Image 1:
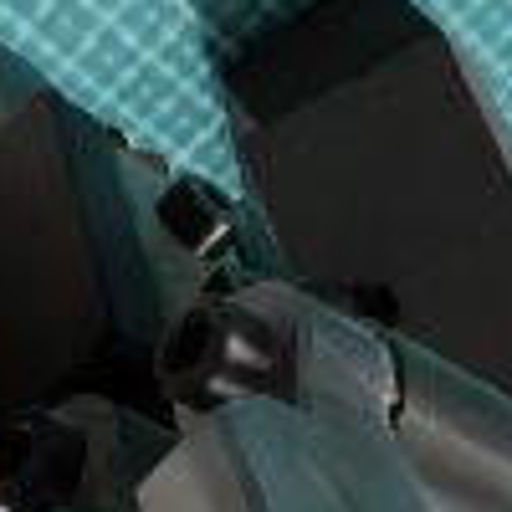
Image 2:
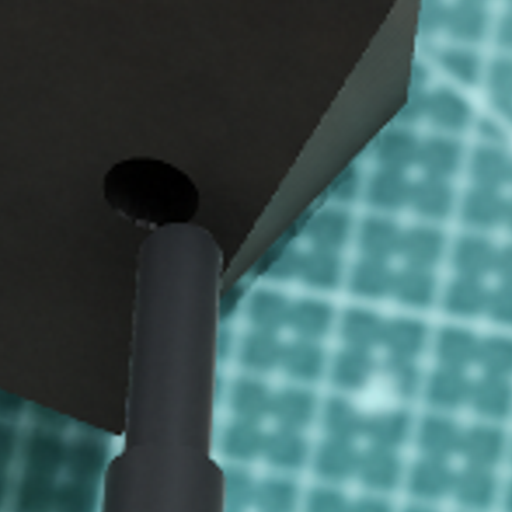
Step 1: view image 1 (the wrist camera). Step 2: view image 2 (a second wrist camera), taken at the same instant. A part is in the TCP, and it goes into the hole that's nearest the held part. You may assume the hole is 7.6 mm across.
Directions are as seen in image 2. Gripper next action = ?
Tilt the part's back end 8 degrees to the left, pivoting on its leading end. Shift the part 3.3 mm to the left and 2.1 mm toward the viewer. Then slide it straight in.
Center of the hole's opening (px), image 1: (369, 306)
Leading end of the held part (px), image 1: (335, 305)
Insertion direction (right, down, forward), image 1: [0.49, 0.25, 0.83]
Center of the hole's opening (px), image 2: (151, 194)
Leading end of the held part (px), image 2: (180, 245)
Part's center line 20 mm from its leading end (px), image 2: (167, 448)
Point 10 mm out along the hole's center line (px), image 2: (124, 289)
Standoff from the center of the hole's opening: 2.4 mm
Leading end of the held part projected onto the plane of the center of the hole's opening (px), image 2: (187, 223)
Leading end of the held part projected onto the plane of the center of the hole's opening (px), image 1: (341, 307)

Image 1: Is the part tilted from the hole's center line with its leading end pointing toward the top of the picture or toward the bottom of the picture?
Up
